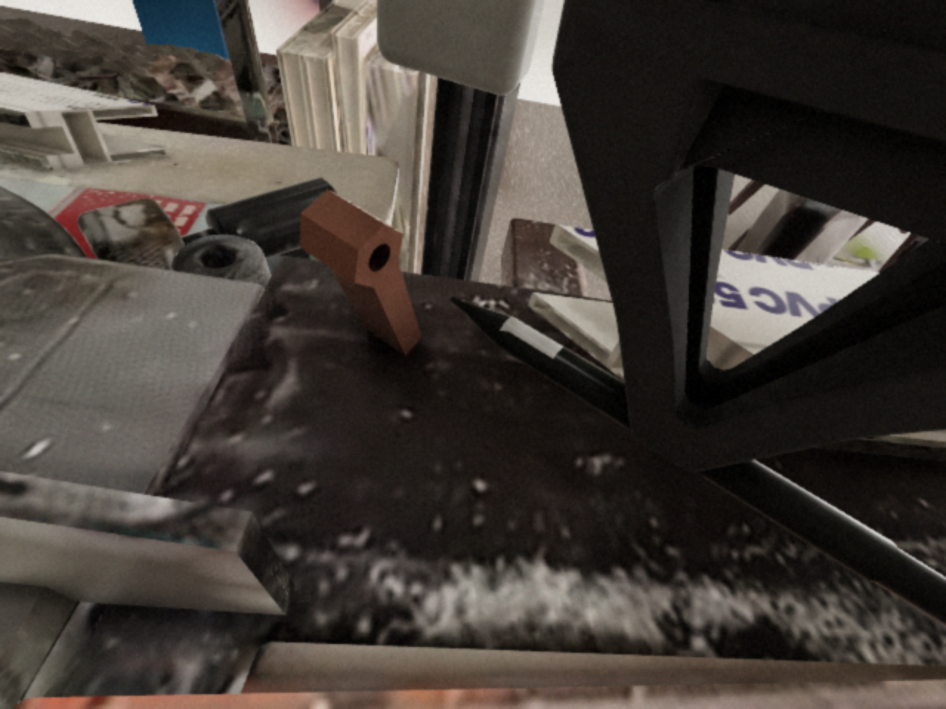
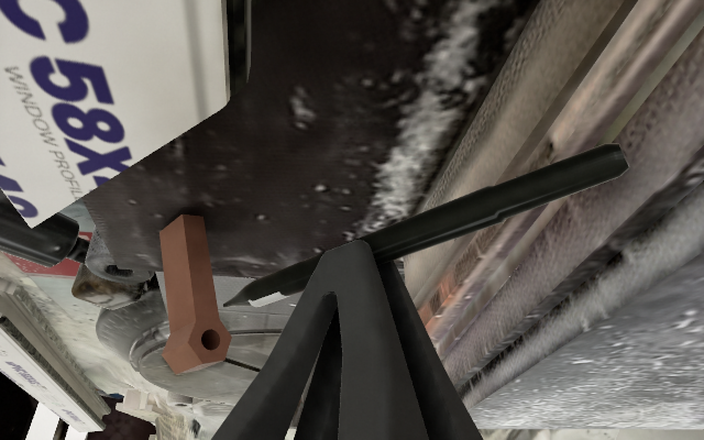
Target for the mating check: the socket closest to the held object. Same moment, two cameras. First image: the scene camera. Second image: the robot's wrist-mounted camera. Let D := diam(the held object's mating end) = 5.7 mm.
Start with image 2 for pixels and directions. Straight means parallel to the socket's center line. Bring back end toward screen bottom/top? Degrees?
Toward screen top, 4°

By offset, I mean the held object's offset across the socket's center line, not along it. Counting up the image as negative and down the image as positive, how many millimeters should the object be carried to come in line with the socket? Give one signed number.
+9.3 mm

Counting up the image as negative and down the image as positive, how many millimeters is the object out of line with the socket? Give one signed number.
-9.3 mm

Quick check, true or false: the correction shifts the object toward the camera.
False
